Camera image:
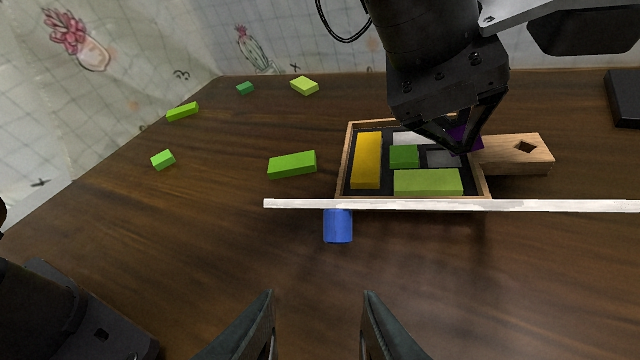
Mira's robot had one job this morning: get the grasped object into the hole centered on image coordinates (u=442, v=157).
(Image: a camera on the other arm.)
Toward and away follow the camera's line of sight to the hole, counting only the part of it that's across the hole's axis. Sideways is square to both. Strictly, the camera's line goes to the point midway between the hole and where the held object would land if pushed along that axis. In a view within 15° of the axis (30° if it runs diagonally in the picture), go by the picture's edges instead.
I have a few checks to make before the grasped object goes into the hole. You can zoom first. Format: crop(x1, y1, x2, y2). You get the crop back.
crop(410, 100, 530, 220)
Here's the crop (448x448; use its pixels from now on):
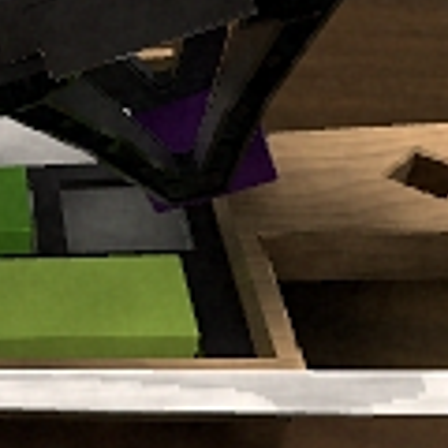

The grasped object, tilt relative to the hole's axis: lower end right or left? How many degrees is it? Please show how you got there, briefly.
Lower end at (206, 158)
10 mm back along its center line: (195, 133)
If it were straight, that would be at (212, 126)
The difference has a component of 16.4 px left
At about 4.62 px/mm, that's 16.4 / 4.62 = 3.5 mm
Its top leans asin(3.5 / 10) = 20° that way, so its lower end points right
=> right, 20 deg

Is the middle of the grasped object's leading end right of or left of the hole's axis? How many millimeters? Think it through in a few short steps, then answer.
Lower end at (206, 158), hole at (122, 212)
Gap along the axis ≈ 15.8 mm
Pushed straight in, it lands at (195, 206)
Its miss has a component of 70.8 px right
Scale that way ≈ 4.21 px/mm
Offset = 70.8 / 4.21 = 16.8 mm
=> right, 16.8 mm

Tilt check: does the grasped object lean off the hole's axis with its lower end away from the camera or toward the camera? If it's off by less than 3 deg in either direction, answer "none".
away

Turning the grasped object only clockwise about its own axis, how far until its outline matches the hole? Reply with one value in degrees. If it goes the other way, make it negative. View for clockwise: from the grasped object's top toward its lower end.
-1

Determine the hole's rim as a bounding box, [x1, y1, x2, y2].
[57, 174, 195, 252]

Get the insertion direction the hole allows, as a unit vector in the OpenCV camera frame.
[0.21, 0.70, 0.68]

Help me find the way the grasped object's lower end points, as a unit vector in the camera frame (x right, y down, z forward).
[0.60, 0.53, 0.60]

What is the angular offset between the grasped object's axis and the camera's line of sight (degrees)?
42 deg
